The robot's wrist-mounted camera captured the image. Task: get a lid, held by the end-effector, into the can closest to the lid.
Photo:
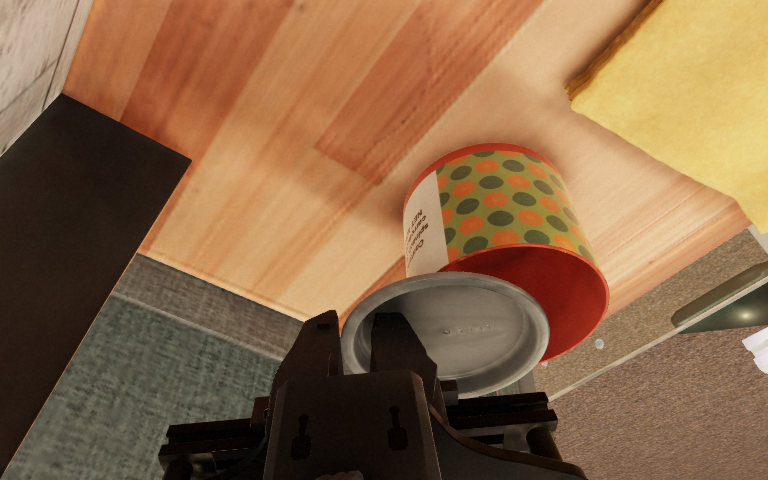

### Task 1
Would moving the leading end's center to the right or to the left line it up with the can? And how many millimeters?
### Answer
right, 21 mm
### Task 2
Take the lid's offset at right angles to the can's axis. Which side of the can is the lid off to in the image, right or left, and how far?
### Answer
Left, 21 mm
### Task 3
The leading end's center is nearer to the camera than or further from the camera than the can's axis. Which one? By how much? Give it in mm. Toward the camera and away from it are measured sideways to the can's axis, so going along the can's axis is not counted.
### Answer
further, 1 mm
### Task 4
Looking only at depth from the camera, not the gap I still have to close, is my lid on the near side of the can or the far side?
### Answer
It's on the far side.
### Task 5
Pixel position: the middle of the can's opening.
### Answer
(507, 315)
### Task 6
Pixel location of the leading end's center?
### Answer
(442, 330)
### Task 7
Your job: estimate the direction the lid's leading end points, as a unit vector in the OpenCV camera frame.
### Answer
[0.00, -0.68, 0.73]
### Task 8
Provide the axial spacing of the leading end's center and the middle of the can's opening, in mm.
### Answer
1 mm
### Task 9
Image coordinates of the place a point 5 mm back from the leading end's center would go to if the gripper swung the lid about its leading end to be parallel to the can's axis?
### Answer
(443, 342)
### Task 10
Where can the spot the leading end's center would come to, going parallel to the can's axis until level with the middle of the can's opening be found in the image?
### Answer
(442, 327)
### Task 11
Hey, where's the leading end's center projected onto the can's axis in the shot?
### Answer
(508, 318)
